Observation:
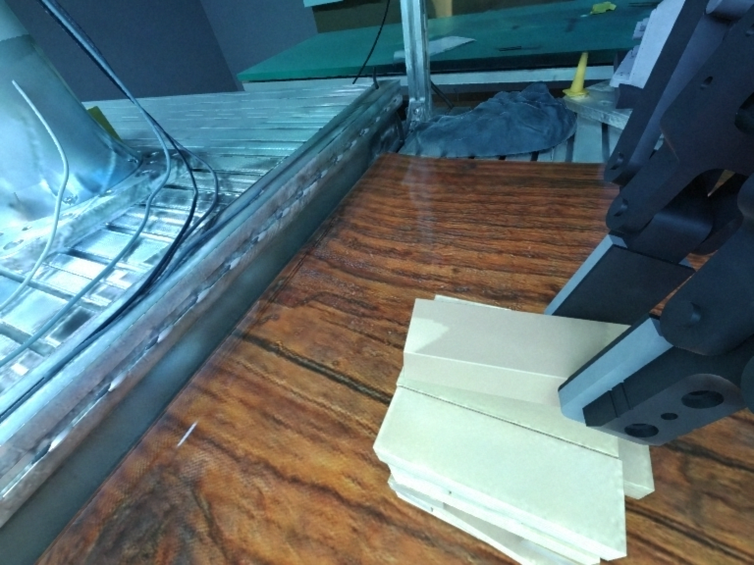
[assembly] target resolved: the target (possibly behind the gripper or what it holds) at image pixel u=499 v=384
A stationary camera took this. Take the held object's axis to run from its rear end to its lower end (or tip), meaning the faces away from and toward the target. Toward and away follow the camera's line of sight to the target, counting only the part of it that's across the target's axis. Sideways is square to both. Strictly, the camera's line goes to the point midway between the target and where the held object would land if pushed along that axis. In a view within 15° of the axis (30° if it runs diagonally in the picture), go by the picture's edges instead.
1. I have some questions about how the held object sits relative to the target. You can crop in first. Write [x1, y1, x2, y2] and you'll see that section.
[310, 125, 750, 565]
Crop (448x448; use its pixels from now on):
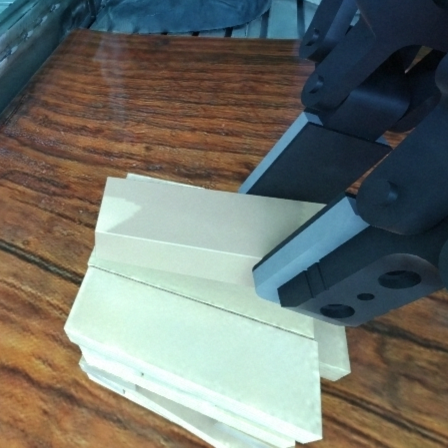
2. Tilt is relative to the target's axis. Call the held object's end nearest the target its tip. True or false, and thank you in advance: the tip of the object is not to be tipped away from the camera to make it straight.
False
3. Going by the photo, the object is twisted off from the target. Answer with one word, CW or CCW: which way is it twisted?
CCW
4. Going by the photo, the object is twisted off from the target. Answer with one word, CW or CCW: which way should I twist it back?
CW
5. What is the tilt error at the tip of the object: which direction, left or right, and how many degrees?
Left, 3°
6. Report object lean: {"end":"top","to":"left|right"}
{"end":"top","to":"right"}
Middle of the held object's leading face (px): [212, 247]
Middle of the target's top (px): [192, 264]
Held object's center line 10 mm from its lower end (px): [219, 228]
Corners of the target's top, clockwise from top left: [107, 212], [313, 265], [316, 340], [86, 264]
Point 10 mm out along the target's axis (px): [195, 251]
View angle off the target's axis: 28°
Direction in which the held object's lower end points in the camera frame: [0.06, 0.76, 0.65]
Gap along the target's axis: 14.1 mm
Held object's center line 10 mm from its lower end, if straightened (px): [216, 231]
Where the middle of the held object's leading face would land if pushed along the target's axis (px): [206, 266]
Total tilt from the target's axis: 8°
